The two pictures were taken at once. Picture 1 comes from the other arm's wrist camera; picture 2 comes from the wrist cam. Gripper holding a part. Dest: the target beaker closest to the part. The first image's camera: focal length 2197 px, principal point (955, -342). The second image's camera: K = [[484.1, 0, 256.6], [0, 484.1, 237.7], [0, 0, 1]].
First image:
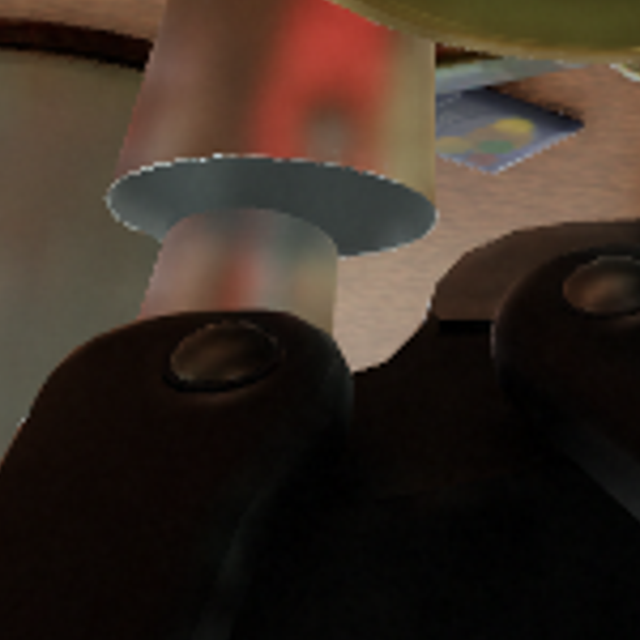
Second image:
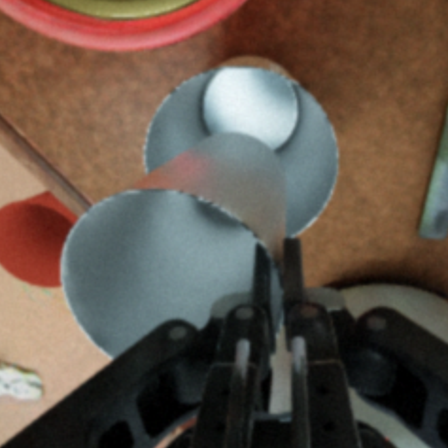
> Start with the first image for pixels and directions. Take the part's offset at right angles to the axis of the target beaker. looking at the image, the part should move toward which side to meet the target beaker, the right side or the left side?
the right side

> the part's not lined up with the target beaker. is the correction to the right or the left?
to the right

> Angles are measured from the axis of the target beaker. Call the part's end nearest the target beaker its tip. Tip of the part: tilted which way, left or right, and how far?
3° to the right

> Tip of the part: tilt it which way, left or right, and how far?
3° to the left

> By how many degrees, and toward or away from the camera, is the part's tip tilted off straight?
7 degrees, away from the camera.
